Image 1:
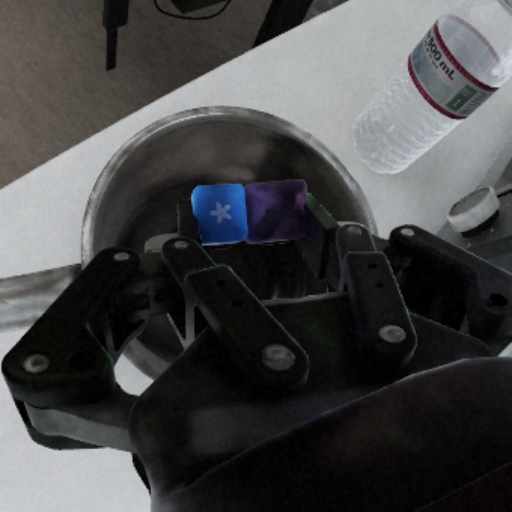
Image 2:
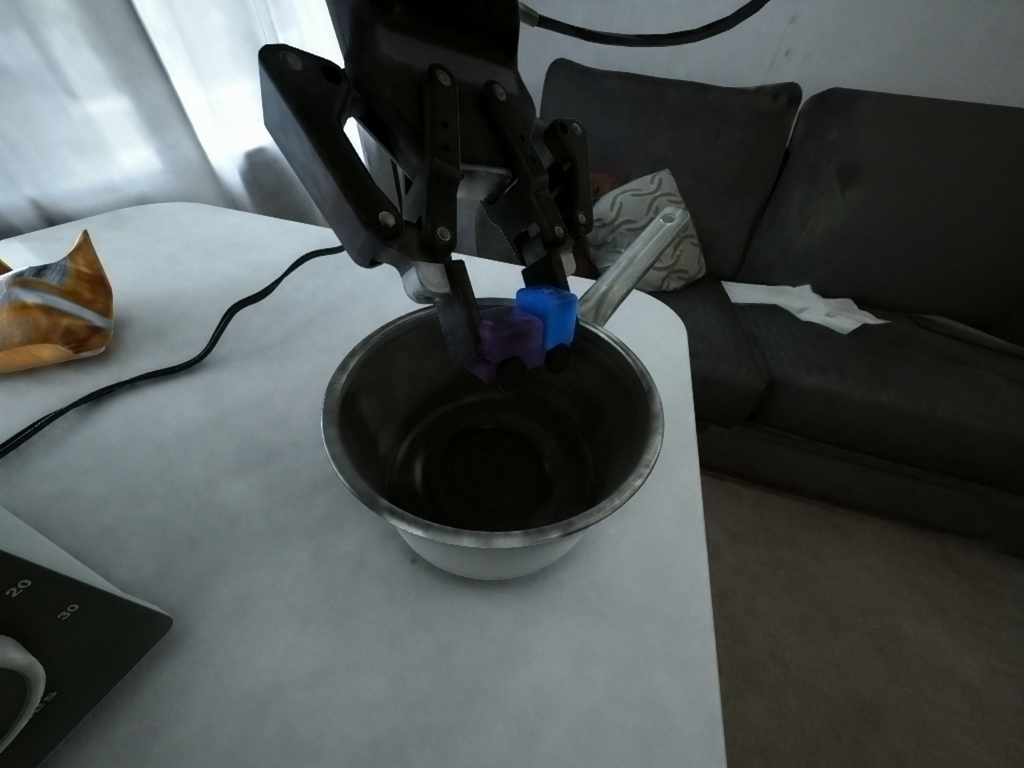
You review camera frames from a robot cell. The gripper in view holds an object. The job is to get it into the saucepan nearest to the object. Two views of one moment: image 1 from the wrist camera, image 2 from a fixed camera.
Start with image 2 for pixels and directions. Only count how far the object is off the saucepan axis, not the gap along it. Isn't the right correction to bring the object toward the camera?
No

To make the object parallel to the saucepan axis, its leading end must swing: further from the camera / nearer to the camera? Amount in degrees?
further, 13.9°
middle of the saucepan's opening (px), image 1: (248, 242)
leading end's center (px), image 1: (240, 219)
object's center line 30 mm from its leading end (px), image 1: (253, 209)
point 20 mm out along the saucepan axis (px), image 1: (262, 229)
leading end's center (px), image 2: (519, 371)
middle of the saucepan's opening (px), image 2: (497, 379)
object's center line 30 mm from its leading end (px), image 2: (524, 307)
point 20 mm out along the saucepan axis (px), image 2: (498, 346)
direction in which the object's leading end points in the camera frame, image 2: [-0.05, 0.86, 0.50]
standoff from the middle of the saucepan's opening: 0.8 cm
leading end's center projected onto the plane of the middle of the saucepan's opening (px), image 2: (518, 385)
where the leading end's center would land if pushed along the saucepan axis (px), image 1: (235, 225)
